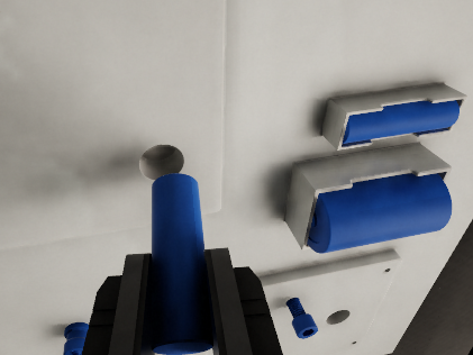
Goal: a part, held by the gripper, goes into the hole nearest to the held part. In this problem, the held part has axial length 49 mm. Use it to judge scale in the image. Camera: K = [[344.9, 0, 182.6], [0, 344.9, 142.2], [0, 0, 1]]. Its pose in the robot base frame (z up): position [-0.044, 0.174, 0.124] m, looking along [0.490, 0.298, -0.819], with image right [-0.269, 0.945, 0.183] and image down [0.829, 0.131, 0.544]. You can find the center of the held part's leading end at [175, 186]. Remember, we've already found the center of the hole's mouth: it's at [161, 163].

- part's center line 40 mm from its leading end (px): [181, 309]
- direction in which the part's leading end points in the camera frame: [-0.06, -0.75, 0.66]
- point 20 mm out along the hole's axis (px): [170, 199]
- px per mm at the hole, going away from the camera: 2.1
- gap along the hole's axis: 1.40 cm
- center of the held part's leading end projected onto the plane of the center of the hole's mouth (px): [168, 162]
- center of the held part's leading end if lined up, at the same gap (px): [167, 187]

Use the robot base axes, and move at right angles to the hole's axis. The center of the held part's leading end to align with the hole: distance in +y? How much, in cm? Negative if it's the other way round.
-0.25

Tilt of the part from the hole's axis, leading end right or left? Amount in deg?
right, 9°

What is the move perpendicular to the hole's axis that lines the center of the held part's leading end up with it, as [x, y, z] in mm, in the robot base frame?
[1.0, -2.5, 0.0]

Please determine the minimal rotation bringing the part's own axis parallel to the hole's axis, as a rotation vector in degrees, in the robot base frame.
[-3, -17, 0]

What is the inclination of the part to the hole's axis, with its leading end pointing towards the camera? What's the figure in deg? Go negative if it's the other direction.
14
